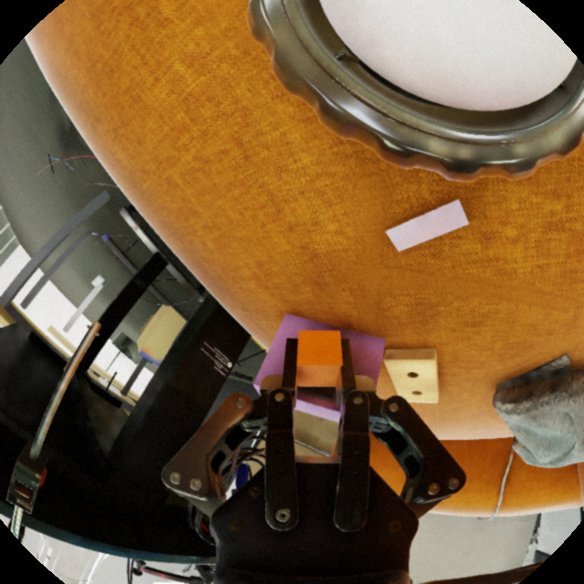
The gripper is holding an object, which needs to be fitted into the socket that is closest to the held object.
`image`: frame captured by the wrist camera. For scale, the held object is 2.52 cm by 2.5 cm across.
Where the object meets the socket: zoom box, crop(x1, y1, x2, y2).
crop(260, 310, 360, 410)
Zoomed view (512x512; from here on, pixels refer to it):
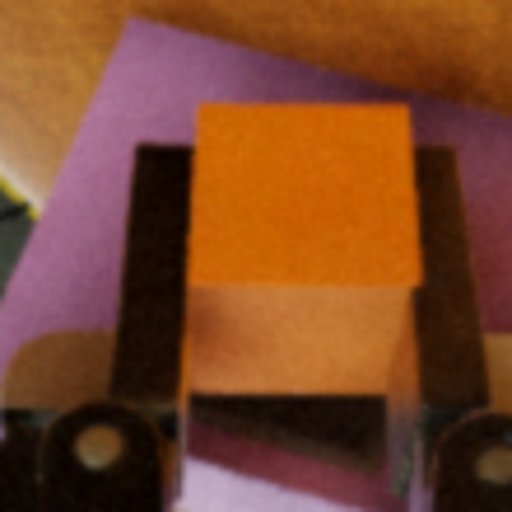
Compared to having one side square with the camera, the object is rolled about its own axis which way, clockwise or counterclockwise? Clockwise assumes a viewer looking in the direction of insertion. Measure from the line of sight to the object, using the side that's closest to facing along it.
Counterclockwise
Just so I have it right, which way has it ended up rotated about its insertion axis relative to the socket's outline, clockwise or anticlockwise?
Anticlockwise
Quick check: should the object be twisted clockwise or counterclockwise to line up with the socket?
clockwise
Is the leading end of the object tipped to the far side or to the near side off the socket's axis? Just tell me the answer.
Near side
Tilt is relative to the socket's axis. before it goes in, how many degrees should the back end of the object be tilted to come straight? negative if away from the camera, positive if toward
+10°
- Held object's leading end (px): (295, 307)
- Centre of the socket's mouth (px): (293, 325)
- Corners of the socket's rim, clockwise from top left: (226, 203), (424, 259), (365, 455), (154, 390)
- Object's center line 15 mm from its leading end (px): (300, 241)
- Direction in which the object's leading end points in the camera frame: [0.04, 0.75, 0.66]
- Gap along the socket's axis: 5.4 mm
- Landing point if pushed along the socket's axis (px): (294, 322)
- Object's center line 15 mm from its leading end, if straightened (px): (298, 260)
